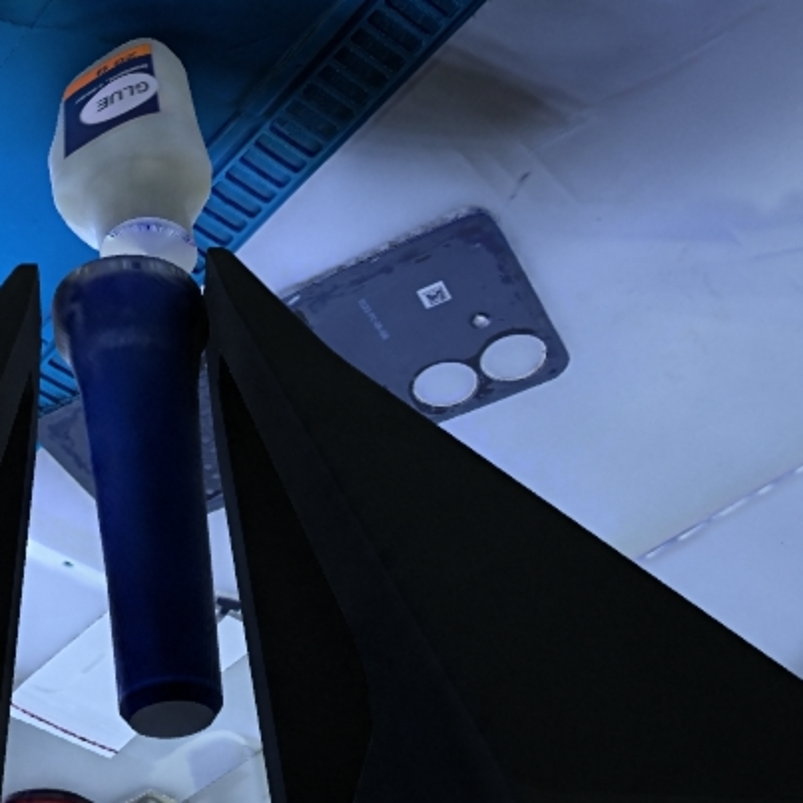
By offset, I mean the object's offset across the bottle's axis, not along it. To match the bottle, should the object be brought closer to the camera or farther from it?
Farther
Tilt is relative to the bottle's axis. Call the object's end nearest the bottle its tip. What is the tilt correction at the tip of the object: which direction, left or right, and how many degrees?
Right, 3°
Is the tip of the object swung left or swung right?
It's swung left.
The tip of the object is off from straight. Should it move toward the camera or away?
away
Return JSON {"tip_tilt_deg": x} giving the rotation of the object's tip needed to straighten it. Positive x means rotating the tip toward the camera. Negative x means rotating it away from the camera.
{"tip_tilt_deg": -6}
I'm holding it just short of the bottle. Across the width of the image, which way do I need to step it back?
To the right.
